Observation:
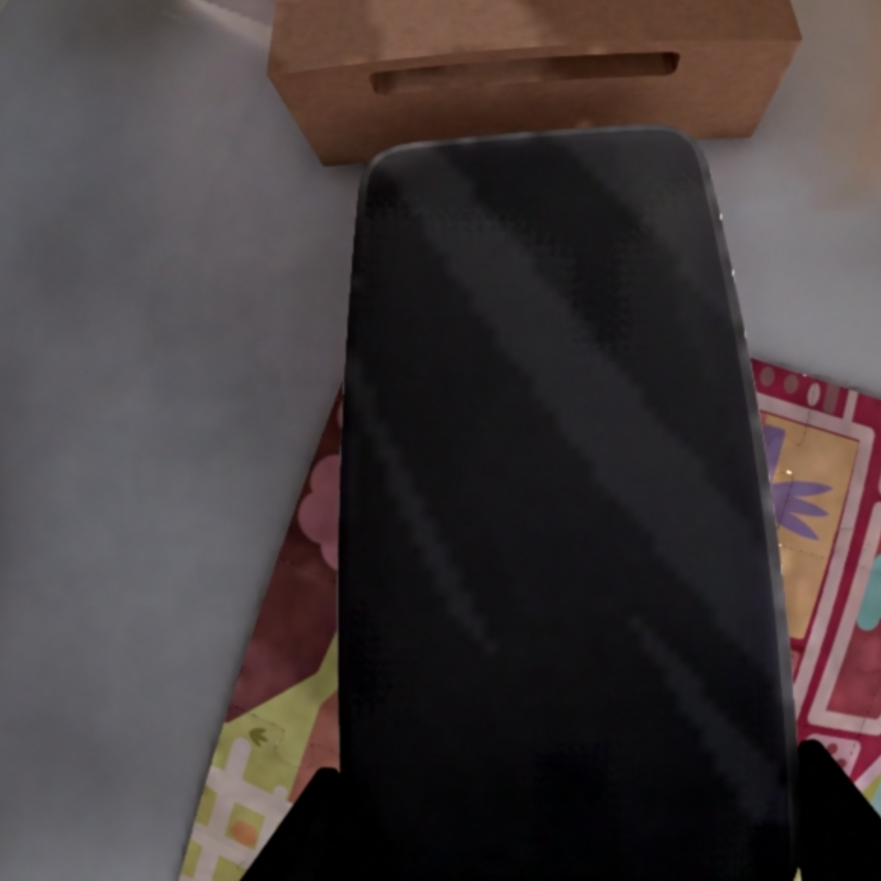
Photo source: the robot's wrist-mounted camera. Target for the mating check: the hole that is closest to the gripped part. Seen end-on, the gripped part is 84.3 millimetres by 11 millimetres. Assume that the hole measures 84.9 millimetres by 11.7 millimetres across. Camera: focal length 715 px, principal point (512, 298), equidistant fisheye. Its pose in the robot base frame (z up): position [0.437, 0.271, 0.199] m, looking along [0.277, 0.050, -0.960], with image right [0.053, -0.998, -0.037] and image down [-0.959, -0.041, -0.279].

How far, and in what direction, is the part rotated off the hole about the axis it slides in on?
2 degrees counterclockwise

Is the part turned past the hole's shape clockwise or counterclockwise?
counterclockwise

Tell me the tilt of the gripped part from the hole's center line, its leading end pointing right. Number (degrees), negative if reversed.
0

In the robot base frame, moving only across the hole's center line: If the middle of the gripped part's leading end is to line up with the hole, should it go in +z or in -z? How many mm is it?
-z, 6.4 mm

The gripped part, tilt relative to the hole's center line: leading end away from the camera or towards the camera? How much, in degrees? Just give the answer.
away, 11°

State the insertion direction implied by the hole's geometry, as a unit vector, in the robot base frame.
[0.99, 0.11, 0.00]

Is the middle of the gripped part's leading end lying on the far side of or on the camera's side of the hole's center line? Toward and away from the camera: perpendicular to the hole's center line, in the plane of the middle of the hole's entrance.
camera's side

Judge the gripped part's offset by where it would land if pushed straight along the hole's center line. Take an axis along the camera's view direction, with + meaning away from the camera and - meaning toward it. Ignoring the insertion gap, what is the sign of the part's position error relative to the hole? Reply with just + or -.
-

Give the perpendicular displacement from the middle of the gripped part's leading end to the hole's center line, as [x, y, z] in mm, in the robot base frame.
[0.1, -0.4, -6.4]

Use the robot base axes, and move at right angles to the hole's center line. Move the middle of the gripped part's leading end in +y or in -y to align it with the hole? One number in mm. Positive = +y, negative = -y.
-0.4

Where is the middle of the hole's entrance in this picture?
(525, 70)

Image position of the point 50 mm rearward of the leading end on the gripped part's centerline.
(543, 325)

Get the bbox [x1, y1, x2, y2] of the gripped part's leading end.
[384, 119, 673, 167]

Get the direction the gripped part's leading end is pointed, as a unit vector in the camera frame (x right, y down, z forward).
[-0.04, -0.89, 0.46]

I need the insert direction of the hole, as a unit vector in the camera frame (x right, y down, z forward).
[-0.06, -0.96, 0.28]

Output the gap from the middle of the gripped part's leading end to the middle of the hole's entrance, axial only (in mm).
26.1 mm

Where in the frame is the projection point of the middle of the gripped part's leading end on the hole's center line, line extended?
(532, 154)

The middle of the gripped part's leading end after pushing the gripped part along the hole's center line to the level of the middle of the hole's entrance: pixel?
(523, 57)

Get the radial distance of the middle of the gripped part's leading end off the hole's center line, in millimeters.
6.5 mm
